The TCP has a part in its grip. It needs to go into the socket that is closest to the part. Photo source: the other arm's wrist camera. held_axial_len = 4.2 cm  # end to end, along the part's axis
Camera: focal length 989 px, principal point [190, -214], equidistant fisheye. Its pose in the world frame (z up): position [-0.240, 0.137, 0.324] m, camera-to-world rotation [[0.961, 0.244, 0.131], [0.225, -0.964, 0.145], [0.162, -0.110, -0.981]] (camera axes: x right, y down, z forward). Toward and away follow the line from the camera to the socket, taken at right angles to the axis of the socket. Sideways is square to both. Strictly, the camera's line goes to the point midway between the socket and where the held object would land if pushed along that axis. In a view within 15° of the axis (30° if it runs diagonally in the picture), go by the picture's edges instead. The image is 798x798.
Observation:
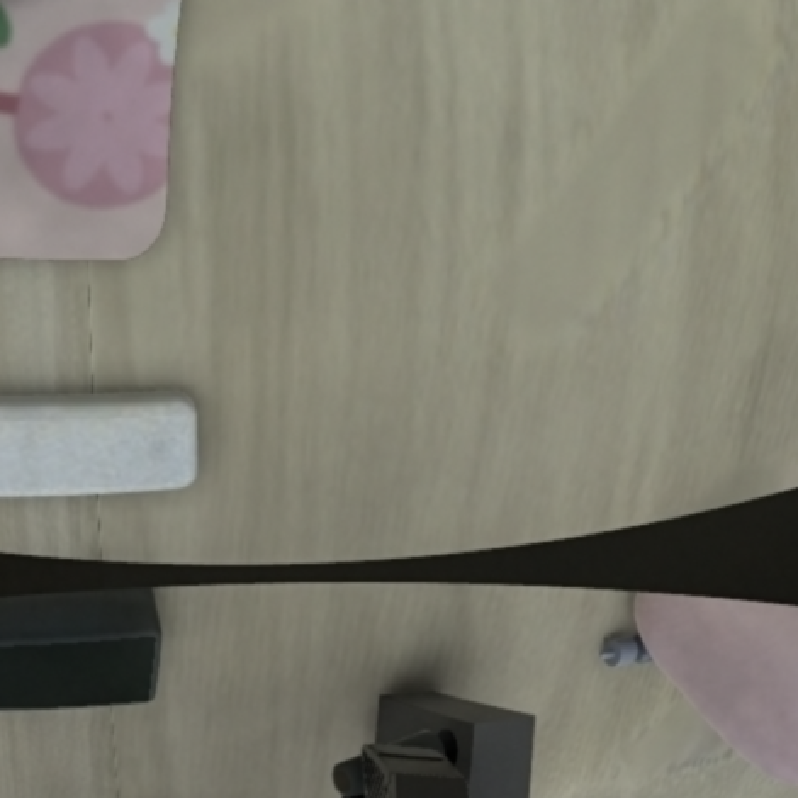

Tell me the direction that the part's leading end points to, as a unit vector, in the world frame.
[0.97, 0.01, -0.26]

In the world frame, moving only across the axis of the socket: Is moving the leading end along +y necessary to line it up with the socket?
no

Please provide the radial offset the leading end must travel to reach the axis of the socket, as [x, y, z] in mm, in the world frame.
[0.0, -2.7, -0.6]

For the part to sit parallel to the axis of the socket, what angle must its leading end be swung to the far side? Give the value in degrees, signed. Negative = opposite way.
-10

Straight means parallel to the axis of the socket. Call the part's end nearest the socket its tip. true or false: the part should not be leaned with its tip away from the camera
true

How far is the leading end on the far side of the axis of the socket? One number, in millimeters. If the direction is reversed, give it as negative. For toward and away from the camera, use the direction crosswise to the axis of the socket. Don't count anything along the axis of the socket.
-2.4

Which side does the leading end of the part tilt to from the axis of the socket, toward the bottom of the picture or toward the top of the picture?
up

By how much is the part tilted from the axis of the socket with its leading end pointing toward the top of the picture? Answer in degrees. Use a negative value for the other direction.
11

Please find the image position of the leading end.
[431, 749]

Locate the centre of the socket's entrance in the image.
[445, 750]

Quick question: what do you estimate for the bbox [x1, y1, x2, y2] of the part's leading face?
[416, 729, 446, 768]

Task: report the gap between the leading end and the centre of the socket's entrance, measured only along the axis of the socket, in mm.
7.5 mm

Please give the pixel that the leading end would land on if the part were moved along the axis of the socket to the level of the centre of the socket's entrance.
[448, 747]
